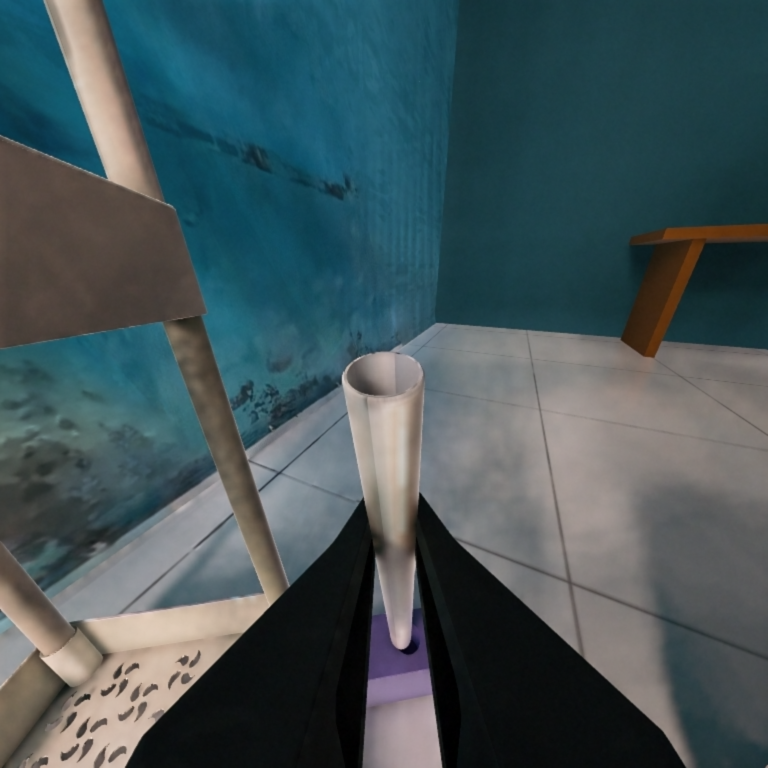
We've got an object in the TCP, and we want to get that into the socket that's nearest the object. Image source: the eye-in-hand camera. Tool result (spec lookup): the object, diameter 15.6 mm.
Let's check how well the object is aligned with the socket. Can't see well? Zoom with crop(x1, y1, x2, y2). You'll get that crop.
crop(350, 560, 460, 670)
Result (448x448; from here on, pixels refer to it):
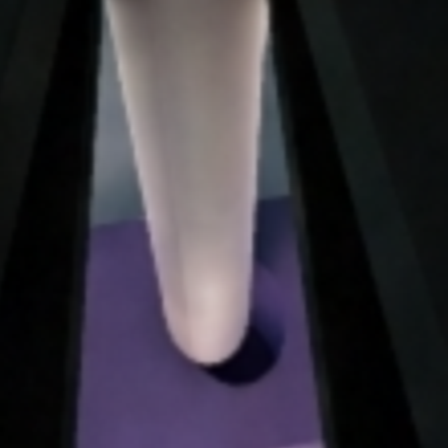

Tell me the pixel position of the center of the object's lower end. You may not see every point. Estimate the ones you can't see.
(206, 305)

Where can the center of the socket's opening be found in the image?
(233, 315)

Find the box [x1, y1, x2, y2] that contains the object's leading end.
[165, 249, 248, 363]

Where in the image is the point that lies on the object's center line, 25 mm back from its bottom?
(204, 275)

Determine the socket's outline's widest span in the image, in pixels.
136 px

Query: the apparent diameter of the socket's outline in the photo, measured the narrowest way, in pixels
104 px

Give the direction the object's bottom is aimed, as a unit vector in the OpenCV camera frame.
[0.05, 0.79, 0.61]

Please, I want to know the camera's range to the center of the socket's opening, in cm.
28.3 cm

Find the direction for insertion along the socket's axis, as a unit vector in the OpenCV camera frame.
[0.00, 0.91, 0.41]

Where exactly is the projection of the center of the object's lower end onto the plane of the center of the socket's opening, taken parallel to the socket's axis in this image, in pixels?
(206, 319)

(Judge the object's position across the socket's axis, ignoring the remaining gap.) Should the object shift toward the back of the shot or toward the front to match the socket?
Toward the back

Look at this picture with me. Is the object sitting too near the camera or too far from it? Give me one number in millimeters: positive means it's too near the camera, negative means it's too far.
+1.4 mm

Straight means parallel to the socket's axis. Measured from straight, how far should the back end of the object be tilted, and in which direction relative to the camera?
14°, away from the camera

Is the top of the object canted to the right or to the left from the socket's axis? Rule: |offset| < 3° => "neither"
neither

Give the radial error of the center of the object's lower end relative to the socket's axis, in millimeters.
5.3 mm
